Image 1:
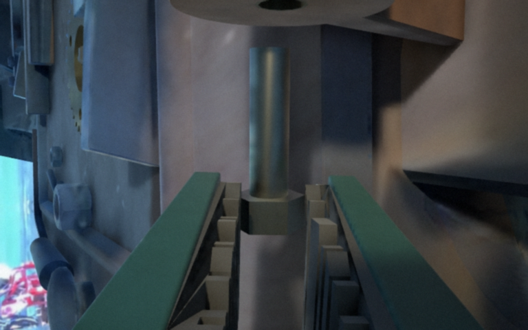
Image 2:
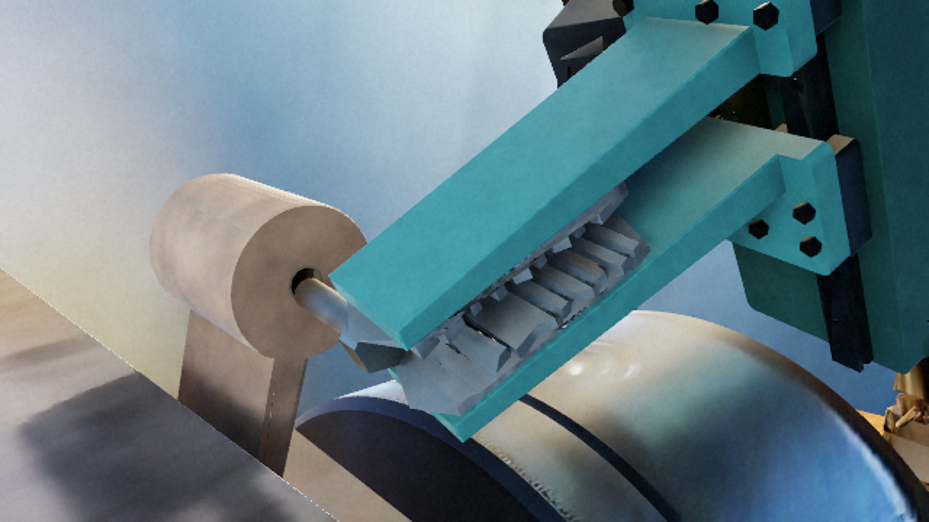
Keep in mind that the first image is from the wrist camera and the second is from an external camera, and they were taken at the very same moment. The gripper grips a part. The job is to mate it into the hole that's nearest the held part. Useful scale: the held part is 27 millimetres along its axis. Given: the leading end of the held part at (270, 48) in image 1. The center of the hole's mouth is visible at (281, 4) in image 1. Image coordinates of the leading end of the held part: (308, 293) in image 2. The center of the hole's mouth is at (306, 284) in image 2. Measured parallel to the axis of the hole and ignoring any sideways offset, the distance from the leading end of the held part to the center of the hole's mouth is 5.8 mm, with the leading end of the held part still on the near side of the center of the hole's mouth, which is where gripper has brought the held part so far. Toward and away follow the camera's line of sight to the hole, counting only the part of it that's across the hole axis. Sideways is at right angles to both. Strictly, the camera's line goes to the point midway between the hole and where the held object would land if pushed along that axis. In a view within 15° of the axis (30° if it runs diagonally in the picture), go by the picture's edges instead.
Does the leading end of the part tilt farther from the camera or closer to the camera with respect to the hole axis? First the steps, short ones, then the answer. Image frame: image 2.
If it were straight, the part would be seen about 35° from end-on
It's seen about 33° from end-on
Its back end leans 35 - 33 = 2° closer to the camera, so its leading end points farther from the camera
Answer: farther
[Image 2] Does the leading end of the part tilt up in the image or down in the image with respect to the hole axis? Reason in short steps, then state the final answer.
Leading end at (308, 293)
10 mm back along its center line: (334, 309)
If it were straight, that would be at (337, 307)
The difference has a component of 3.6 px down in the image
At about 5.64 px/mm, that's 3.6 / 5.64 = 0.6 mm
Its back end leans asin(0.6 / 10) = 3° that way, so its leading end points up in the image
Answer: up
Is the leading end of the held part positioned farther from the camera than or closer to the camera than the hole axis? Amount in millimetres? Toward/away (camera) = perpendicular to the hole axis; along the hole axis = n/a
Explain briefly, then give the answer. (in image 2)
Image 2: leading end at (308, 293), hole at (306, 284)
Image 1: leading end at (270, 48), hole at (281, 4)
Let g be the gap along the axis, d the offset away from image 2's camera, and s the offset downward in image 2
s ≈ 1.3 mm
In image 2 it looks 1.2 mm out along the axis: 0.56 g + 0.83 d - 0.01 s = 1.2
In image 1 it looks 6.1 mm out along the axis: 0.97 g - 0.09 d + 0.21 s = 6.1
Solving: g = 5.8 mm, d = -2.4 mm
Answer: closer, 2.4 mm
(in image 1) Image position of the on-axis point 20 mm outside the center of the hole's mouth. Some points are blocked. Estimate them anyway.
(281, 145)
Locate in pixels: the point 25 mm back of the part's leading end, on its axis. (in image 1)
(268, 213)
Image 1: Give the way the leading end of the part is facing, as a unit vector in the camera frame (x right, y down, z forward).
[0.01, -0.99, -0.16]
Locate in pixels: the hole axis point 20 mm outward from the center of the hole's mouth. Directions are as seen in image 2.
(364, 311)
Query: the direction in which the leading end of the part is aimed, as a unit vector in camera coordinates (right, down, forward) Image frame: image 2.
[-0.60, -0.27, 0.75]
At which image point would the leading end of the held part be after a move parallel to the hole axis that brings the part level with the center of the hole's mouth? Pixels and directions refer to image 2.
(293, 285)
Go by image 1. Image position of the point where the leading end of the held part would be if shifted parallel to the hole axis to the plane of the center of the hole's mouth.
(270, 8)
